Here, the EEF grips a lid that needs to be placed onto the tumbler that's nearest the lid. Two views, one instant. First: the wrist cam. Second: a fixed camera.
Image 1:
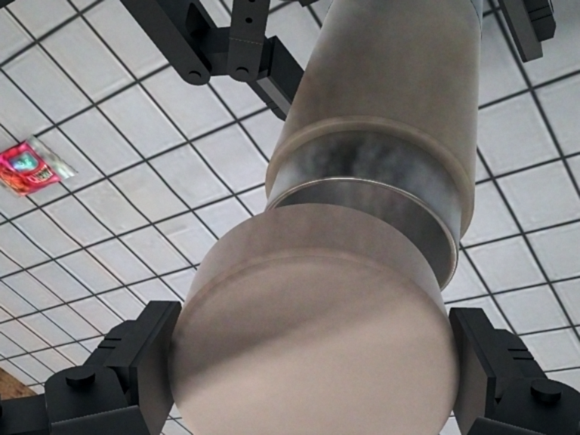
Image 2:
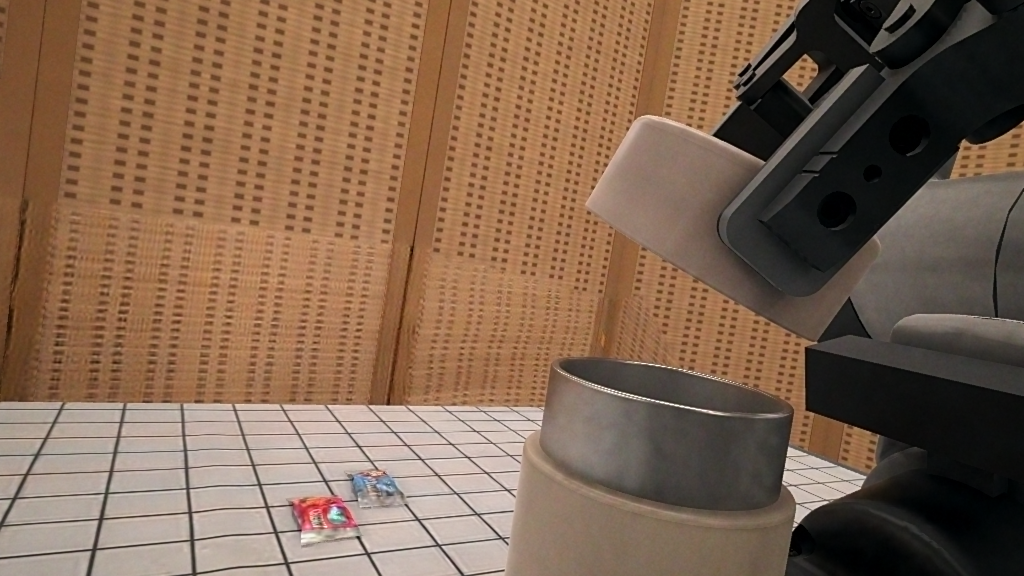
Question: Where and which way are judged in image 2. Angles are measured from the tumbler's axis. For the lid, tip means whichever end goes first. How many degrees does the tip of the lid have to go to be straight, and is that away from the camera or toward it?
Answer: 5°, toward the camera
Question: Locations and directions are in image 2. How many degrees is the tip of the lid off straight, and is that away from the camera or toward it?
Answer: 5°, away from the camera
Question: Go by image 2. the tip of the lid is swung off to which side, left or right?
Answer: left
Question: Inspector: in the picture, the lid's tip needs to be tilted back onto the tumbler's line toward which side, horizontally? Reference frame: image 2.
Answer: Right
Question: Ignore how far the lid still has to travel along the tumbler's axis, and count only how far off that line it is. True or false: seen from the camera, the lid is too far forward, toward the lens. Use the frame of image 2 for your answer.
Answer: False
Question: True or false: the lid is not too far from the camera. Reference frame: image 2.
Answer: False
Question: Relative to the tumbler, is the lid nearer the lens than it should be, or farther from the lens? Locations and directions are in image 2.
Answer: Farther
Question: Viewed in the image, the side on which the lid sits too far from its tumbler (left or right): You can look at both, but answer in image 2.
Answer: Right
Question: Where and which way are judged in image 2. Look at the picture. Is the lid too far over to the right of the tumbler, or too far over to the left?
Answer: right
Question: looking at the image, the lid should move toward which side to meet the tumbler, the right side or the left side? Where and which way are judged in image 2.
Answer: the left side
